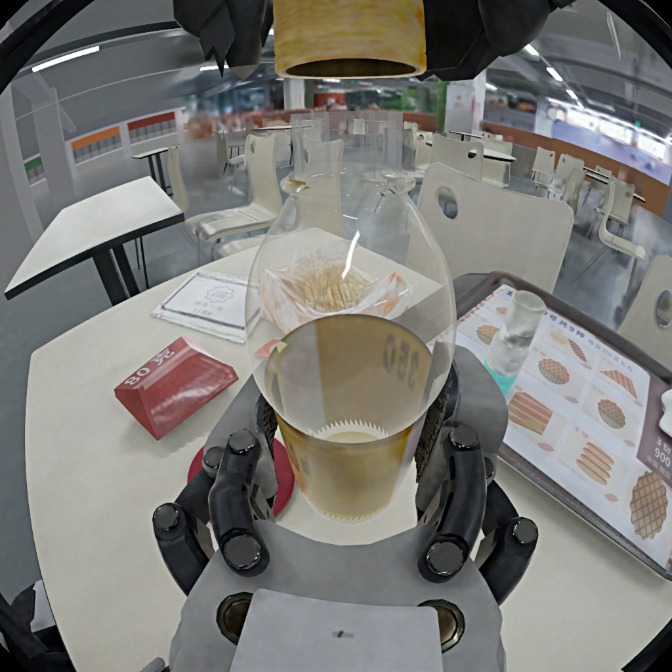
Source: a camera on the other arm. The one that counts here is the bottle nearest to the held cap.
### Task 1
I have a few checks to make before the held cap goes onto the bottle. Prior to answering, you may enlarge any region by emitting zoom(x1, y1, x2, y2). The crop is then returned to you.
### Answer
zoom(240, 0, 460, 220)
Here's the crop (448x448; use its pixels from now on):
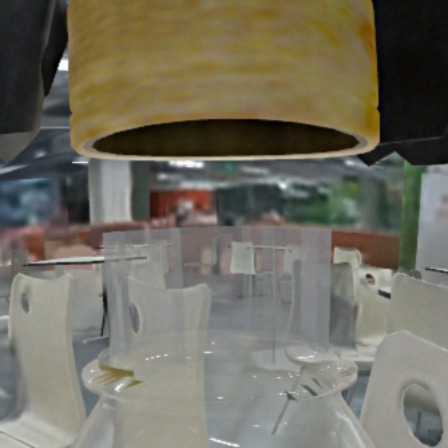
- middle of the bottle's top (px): [215, 225]
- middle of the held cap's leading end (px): [225, 143]
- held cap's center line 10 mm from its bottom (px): [222, 54]
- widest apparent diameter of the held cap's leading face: 307 px
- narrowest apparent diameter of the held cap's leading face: 43 px
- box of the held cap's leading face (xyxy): [72, 117, 379, 161]
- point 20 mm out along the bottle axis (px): [210, 50]
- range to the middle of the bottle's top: 7.1 cm
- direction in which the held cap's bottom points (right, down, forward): [0.04, 0.77, 0.64]
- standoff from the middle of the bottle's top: 8.8 mm
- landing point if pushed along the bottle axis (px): [227, 225]
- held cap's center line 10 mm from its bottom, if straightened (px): [223, 53]
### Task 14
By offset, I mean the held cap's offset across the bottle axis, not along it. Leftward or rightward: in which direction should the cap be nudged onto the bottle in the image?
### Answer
Leftward
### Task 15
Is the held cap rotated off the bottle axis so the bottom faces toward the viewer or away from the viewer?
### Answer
toward
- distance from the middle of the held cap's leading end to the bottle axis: 3.3 mm
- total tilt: 2 degrees
